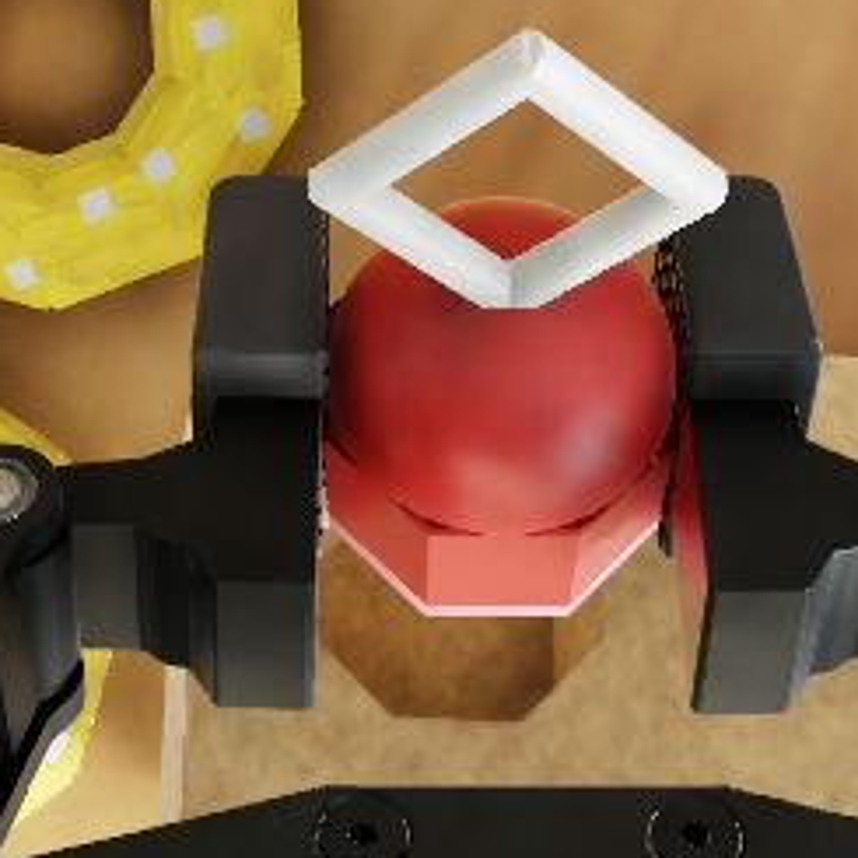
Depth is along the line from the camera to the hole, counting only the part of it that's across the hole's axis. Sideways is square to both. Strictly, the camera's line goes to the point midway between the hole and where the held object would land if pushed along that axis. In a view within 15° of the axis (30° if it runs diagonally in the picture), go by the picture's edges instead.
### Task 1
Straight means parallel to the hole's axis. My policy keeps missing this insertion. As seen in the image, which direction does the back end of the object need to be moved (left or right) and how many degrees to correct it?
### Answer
Right, 8 degrees
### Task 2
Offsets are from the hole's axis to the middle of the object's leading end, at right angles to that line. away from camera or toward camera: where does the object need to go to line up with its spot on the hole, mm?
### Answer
away from camera, 3 mm
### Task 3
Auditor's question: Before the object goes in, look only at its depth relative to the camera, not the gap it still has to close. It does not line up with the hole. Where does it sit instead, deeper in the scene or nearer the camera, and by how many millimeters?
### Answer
Nearer the camera, 3 mm
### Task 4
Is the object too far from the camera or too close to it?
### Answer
Too close to the camera, by 3 mm.
